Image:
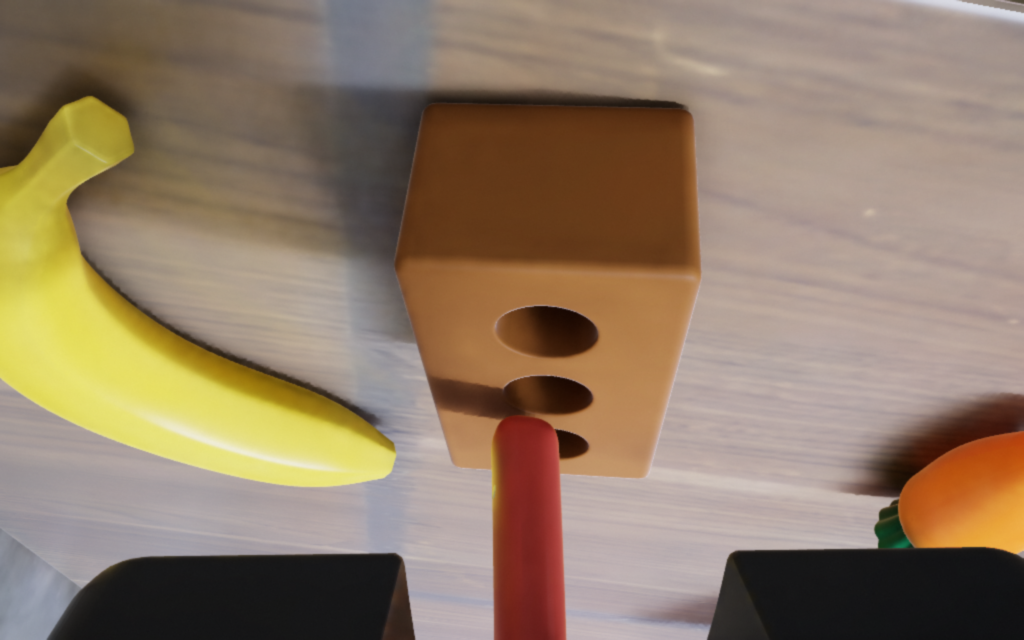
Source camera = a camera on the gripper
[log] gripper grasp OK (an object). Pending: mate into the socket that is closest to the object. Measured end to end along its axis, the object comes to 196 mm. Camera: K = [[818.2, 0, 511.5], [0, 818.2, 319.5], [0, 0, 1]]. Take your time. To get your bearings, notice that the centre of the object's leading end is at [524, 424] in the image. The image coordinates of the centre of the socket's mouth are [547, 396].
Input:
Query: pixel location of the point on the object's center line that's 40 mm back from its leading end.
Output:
[513, 594]
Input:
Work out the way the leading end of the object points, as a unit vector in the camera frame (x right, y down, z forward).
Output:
[0.06, -0.75, 0.66]
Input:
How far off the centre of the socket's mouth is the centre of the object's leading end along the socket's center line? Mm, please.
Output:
4.2 mm
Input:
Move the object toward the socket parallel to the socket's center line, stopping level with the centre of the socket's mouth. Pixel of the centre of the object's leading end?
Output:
[525, 407]
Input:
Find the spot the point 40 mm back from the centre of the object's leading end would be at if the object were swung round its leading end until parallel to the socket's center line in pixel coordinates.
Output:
[509, 604]
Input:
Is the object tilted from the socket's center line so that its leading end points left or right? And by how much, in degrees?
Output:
left, 1°
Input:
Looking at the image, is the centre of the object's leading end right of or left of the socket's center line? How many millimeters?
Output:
left, 4.8 mm
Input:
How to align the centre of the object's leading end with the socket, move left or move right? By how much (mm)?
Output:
right, 4.8 mm
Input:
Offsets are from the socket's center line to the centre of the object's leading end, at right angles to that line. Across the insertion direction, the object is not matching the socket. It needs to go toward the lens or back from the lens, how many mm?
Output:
Toward the lens, 6.9 mm.
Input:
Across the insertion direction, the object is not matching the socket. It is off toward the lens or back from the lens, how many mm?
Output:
Back from the lens, 6.9 mm.
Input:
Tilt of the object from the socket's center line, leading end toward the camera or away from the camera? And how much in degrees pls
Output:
away, 10°
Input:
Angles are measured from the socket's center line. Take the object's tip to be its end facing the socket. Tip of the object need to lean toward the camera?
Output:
Yes
